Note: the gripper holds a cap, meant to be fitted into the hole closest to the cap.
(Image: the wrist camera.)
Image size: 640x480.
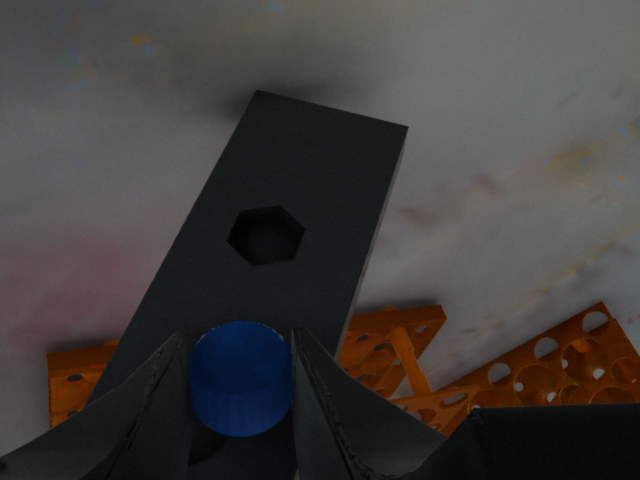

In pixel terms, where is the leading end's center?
(242, 392)
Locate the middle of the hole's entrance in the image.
(185, 417)
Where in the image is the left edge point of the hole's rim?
(135, 428)
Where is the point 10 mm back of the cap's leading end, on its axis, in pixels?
(240, 363)
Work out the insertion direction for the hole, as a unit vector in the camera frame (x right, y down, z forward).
[-0.05, 0.60, 0.80]
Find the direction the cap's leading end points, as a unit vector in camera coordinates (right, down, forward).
[-0.03, 0.74, 0.67]
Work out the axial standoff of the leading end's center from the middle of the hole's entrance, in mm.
22.9 mm
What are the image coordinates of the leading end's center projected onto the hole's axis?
(173, 375)
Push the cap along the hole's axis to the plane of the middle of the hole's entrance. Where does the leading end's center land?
(246, 432)
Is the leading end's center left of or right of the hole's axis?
right
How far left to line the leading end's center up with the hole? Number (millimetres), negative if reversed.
13.7
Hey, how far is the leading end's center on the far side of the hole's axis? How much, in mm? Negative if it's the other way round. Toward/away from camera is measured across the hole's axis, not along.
-7.4
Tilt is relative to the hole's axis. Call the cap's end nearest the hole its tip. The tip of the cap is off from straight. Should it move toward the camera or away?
away
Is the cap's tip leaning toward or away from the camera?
It's leaning toward the camera.
